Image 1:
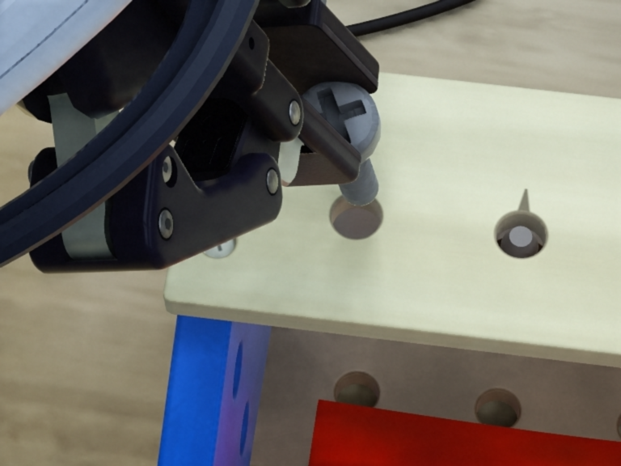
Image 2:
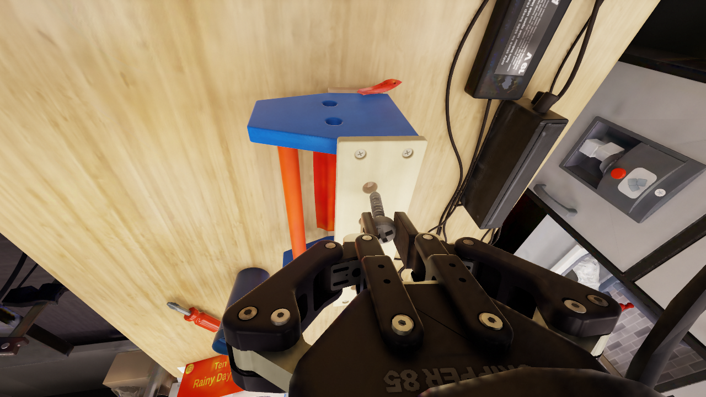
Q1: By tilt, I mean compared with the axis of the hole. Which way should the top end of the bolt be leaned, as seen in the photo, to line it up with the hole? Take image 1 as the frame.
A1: Right

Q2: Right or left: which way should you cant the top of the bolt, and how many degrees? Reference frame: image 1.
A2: Right, 7.4 degrees

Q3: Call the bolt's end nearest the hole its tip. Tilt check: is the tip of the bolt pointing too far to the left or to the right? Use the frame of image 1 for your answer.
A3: right

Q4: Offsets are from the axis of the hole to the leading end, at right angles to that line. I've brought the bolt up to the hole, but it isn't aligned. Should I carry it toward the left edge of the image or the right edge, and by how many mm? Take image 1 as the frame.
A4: The left edge, 1.5 mm

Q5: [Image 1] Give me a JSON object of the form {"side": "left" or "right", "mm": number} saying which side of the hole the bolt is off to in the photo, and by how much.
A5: {"side": "right", "mm": 1.5}

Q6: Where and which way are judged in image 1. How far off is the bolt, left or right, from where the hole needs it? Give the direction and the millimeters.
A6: 1.5 mm right

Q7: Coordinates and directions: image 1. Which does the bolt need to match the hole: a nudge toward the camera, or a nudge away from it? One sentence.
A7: It needs a nudge toward the camera.

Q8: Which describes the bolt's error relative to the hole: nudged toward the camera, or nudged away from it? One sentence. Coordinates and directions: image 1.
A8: It's nudged away from the camera.

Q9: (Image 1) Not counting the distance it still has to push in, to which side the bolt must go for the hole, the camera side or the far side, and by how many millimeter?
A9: To the camera side, 2.4 mm.

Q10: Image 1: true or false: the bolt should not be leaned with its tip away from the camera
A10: true

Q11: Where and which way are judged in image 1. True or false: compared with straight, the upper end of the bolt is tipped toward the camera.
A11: True

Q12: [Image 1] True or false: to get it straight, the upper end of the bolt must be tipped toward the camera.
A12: False
